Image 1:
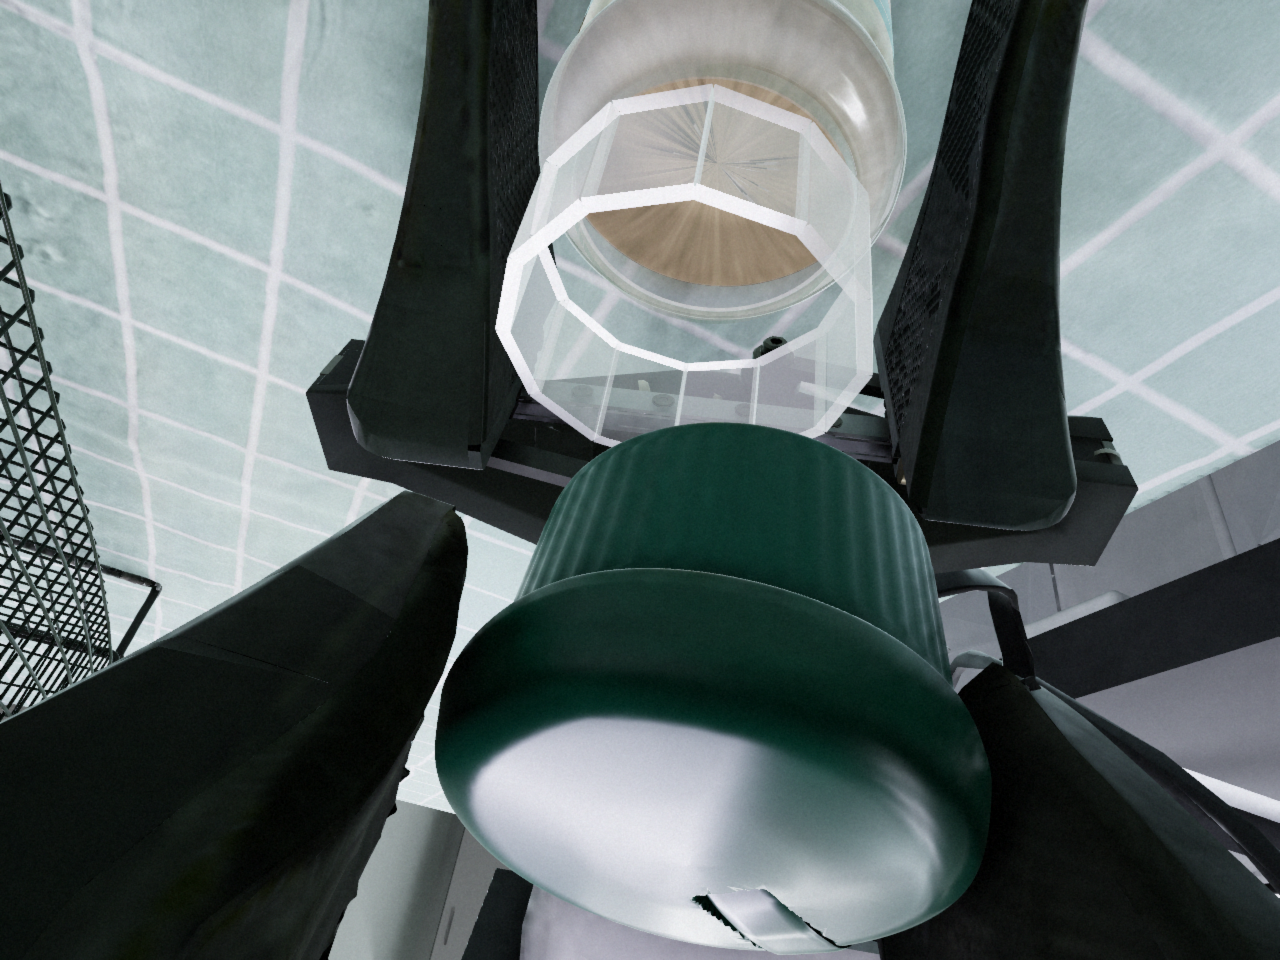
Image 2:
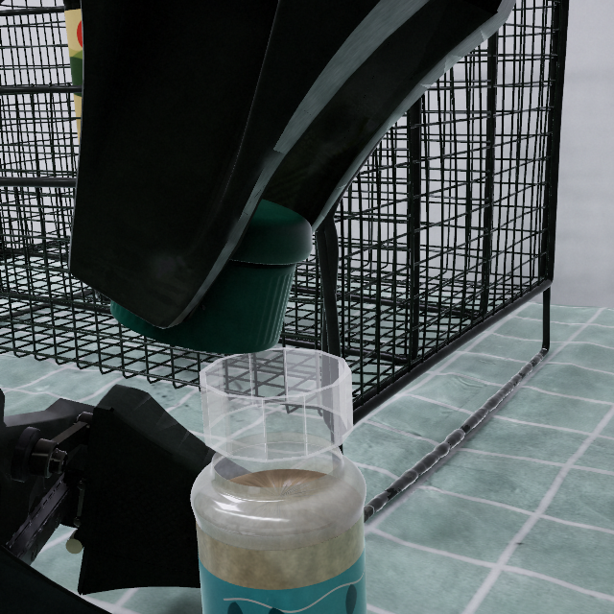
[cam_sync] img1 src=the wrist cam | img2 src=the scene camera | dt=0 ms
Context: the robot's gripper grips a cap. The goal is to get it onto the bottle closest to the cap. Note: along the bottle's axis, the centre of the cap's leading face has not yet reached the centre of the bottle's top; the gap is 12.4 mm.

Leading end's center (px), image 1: (730, 576)
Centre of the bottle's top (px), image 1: (679, 353)
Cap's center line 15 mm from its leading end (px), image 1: (711, 724)
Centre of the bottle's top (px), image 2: (274, 371)
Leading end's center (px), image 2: (195, 323)
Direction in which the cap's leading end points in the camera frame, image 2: [-0.22, 0.94, 0.25]
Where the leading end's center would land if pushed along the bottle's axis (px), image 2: (200, 382)
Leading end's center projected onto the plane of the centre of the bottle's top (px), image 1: (741, 463)
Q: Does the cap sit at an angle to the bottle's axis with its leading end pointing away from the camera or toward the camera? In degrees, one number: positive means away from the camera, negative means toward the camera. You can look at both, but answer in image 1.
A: 14.9
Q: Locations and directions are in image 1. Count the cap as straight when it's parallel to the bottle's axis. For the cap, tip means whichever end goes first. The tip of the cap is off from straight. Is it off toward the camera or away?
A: away
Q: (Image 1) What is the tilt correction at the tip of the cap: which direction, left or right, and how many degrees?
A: Left, 1.9°
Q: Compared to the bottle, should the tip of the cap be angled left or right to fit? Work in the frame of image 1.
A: Left.
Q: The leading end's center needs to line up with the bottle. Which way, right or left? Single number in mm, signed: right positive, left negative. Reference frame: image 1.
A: -6.8
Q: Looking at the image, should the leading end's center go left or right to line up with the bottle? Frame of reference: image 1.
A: Left
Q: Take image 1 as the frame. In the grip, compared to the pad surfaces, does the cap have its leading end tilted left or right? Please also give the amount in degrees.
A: 2.9° right
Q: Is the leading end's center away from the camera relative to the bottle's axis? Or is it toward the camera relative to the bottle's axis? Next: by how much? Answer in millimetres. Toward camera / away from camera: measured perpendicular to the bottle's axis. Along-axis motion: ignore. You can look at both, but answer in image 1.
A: 13.9 mm away
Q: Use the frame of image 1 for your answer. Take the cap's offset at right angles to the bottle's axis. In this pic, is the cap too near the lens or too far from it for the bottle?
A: Too far
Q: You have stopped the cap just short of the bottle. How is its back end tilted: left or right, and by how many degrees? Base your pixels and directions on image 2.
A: Right, 15.0°
